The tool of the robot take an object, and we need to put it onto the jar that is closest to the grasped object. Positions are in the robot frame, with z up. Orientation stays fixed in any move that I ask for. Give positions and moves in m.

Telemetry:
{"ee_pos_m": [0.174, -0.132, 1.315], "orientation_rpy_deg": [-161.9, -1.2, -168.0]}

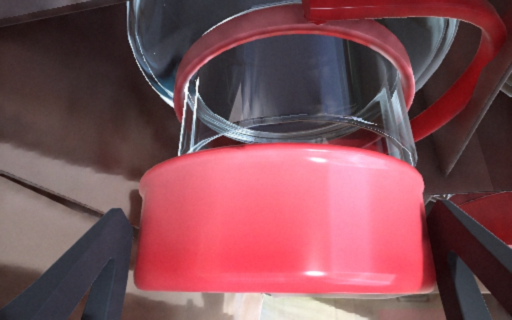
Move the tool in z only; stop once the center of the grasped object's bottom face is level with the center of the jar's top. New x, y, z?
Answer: [0.174, -0.132, 1.307]
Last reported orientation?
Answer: [-161.9, -1.2, -168.0]
